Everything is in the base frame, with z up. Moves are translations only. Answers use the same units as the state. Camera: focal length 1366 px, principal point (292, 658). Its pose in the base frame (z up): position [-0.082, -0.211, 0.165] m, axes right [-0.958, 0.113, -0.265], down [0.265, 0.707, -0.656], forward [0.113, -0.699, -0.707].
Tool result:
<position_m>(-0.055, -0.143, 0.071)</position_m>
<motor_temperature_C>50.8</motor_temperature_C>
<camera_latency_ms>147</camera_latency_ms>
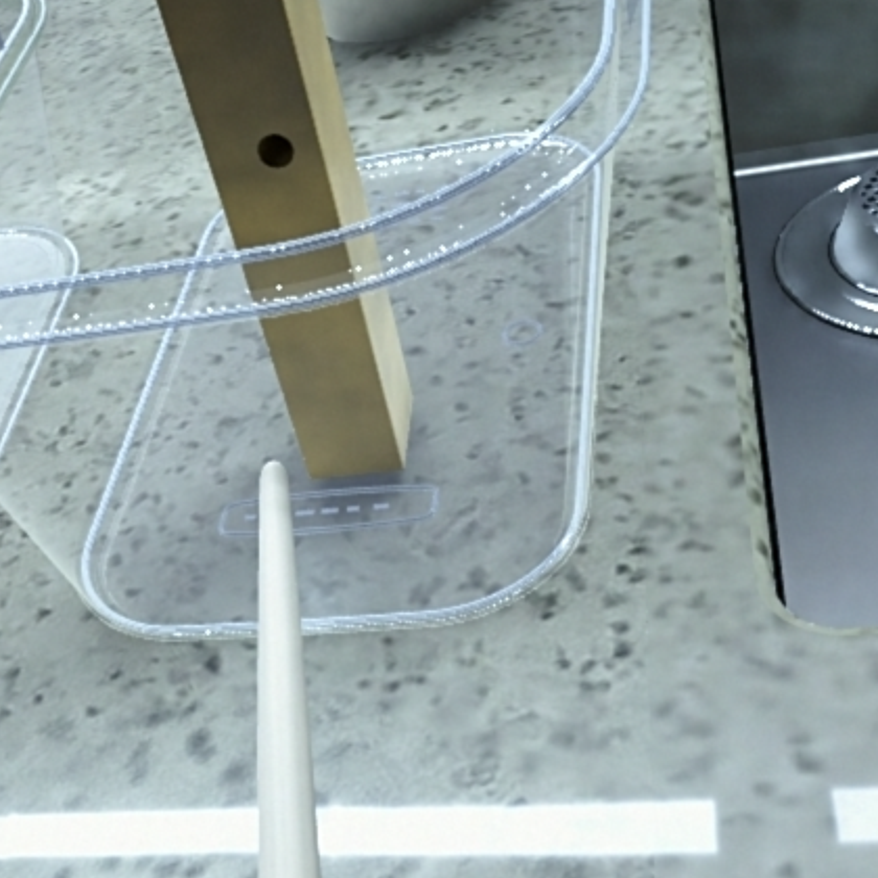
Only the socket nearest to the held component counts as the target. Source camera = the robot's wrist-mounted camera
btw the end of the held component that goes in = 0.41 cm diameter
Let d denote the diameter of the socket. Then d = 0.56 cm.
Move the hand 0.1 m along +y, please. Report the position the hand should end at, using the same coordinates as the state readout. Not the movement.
(-0.055, -0.043, 0.071)
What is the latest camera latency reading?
147 ms
